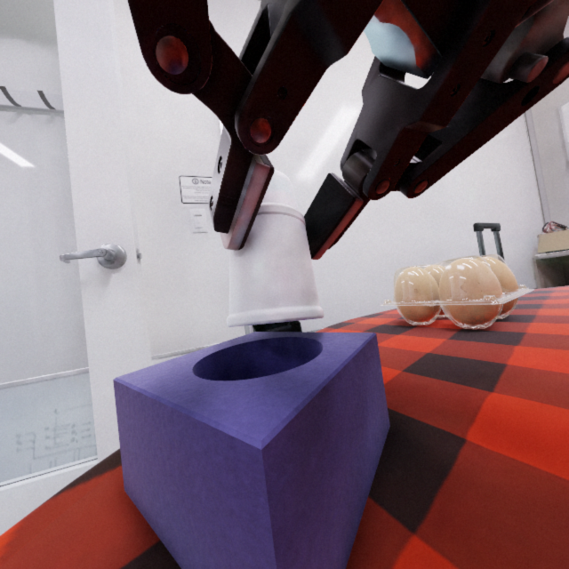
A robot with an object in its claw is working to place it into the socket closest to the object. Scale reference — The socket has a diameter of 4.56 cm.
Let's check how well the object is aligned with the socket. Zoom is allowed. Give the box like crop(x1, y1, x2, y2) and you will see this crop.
crop(10, 110, 360, 460)
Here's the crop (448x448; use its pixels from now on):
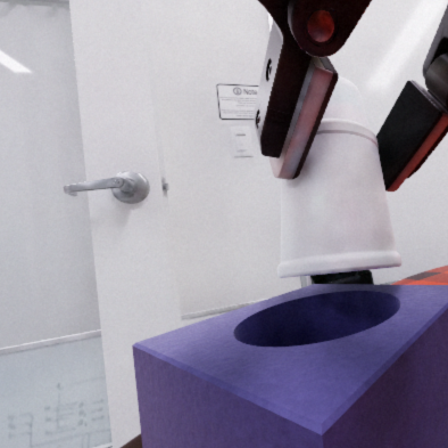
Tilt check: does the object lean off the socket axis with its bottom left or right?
left
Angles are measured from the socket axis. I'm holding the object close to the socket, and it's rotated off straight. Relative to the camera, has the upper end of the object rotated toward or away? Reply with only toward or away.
away
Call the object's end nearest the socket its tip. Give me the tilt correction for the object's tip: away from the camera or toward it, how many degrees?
Away from the camera, 8°
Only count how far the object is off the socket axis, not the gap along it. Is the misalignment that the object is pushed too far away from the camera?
Yes
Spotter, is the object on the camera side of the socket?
No
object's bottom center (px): (340,272)
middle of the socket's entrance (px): (320,311)
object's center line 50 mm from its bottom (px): (329,141)
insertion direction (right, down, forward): [0.13, 0.99, -0.04]
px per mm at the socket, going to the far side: 1.0
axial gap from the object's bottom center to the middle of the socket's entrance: 7.5 mm
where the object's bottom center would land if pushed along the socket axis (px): (343,293)
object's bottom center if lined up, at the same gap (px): (317,284)
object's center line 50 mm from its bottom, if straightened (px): (322,133)
